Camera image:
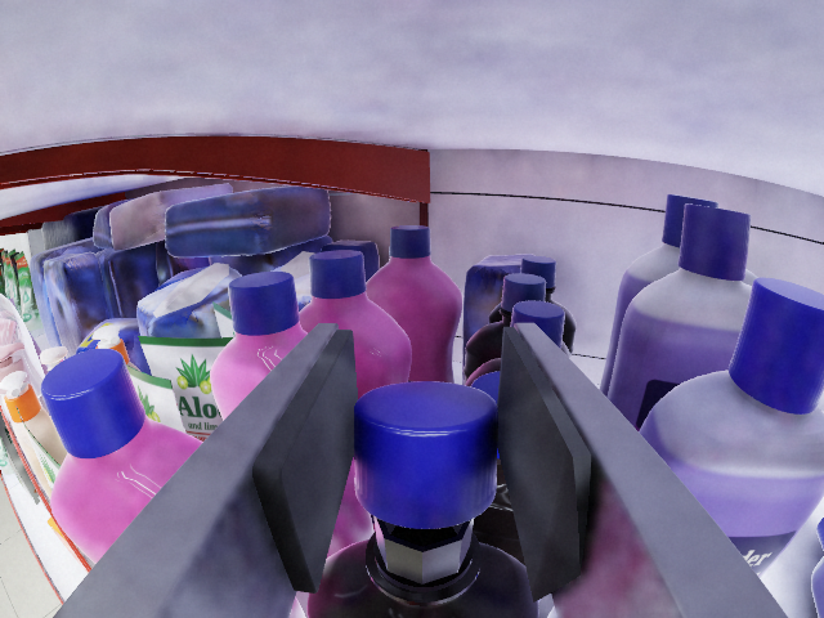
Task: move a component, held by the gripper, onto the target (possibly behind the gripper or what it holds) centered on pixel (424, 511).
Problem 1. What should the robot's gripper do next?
Tilt the component's back end 13° toward the camera, pivoting on its leading end. Move the component 3.0 mm away from the camera. Then slide it straight on.
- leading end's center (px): (425, 486)
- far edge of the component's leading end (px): (425, 454)
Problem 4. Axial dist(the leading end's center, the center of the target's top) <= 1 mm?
no
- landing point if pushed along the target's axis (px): (425, 521)
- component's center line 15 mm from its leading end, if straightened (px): (426, 430)
